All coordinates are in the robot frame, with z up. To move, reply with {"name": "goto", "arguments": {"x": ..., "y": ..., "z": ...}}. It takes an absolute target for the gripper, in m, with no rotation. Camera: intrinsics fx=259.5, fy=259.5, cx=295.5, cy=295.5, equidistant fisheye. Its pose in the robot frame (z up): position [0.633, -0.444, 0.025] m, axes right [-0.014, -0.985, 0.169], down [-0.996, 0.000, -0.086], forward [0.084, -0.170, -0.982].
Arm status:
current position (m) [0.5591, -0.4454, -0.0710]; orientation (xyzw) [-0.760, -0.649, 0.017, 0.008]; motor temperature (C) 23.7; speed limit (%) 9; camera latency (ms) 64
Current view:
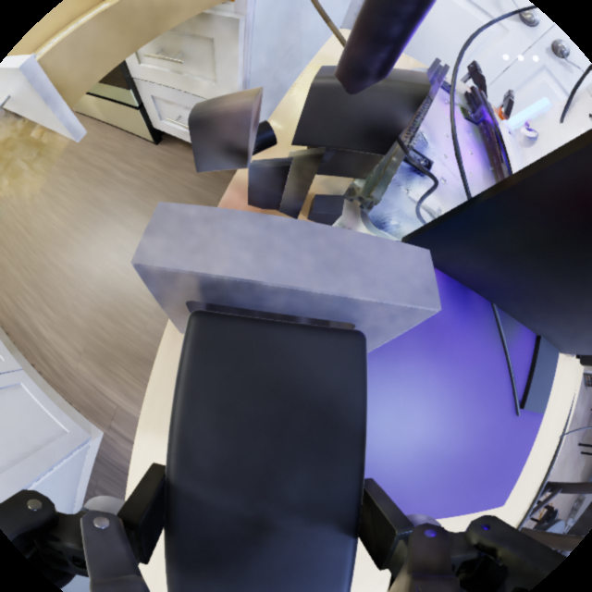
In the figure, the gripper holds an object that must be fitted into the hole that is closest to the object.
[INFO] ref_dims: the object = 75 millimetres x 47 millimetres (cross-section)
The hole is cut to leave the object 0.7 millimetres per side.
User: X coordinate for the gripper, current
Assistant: 0.5591
